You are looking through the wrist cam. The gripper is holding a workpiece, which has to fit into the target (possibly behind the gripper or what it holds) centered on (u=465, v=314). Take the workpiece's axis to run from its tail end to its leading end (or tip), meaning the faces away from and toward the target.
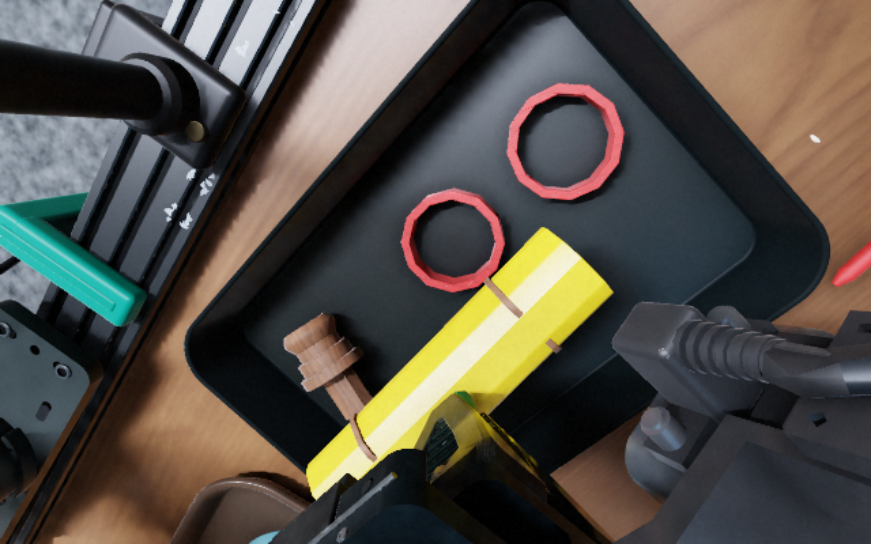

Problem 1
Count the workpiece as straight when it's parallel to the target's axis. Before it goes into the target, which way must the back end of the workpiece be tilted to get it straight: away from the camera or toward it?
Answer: The back end must be tilted 5° away from the camera.
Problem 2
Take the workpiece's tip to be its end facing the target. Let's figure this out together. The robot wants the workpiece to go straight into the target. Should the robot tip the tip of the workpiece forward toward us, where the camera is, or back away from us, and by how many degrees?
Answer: Forward toward us, 5 degrees.
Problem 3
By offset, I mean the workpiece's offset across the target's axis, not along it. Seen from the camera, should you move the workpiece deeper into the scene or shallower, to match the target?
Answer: Shallower
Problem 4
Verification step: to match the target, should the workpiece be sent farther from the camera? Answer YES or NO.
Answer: NO
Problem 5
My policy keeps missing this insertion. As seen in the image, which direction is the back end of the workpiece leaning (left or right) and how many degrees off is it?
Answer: Right, 12 degrees
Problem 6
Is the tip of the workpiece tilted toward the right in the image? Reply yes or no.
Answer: no
